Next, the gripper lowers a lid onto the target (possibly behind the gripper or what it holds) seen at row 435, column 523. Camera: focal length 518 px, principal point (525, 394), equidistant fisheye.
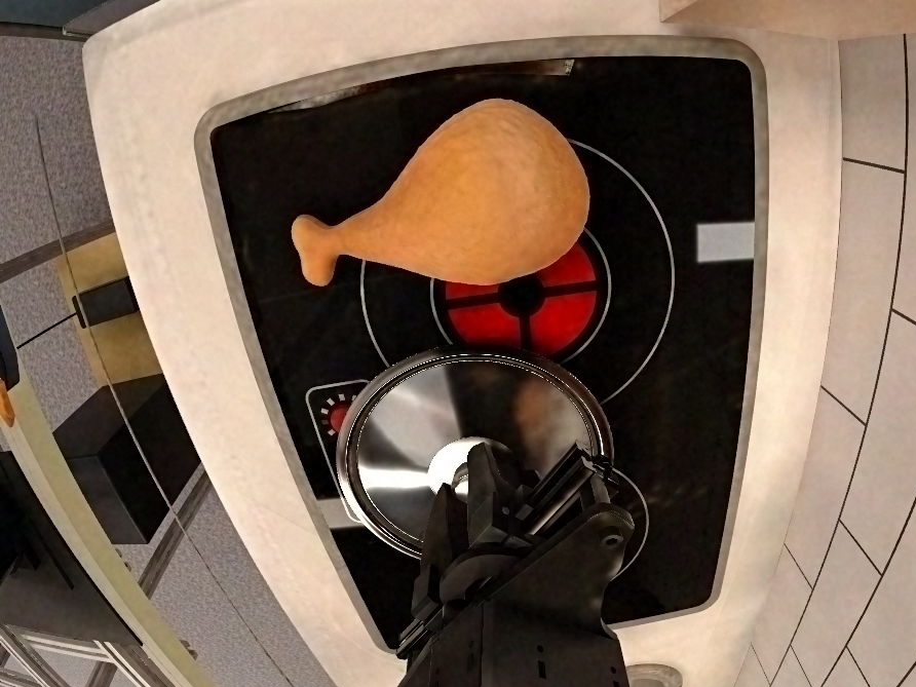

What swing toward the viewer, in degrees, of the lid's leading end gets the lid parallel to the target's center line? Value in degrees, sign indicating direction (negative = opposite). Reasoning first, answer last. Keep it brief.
If it were straight, the lid would be seen about 36° from end-on
It's seen about 37° from end-on
Its rear end leans 37 - 36 = 1° away from the viewer, so its leading end points toward the viewer
So: -1
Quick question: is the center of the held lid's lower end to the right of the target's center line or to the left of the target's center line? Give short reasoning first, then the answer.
Leading end at (475, 467), target at (523, 435)
Gap along the axis ≈ 16.6 mm
Pushed straight on, it lands at (474, 442)
Its miss has a component of 49.1 px to the left
Scale that way ≈ 2.6 px/mm
Offset = 49.1 / 2.6 = 18.9 mm
So: Left
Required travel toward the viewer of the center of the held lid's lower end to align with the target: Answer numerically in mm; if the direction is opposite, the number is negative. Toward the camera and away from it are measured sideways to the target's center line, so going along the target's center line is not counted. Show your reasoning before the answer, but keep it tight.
Leading end at (475, 467), target at (523, 435)
Gap along the axis ≈ 16.6 mm
Pushed straight on, it lands at (474, 442)
Its miss has a component of 3.0 px away from the viewer
Scale that way ≈ 2.18 px/mm
Offset = 3.0 / 2.18 = 1.4 mm
So: 1.4
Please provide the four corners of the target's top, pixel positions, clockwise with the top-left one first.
(204, 129), (751, 59), (709, 604), (388, 650)
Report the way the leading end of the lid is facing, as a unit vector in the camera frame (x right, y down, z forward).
[-0.10, -0.48, 0.87]
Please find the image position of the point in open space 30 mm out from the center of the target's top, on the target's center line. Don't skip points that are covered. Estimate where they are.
(531, 483)
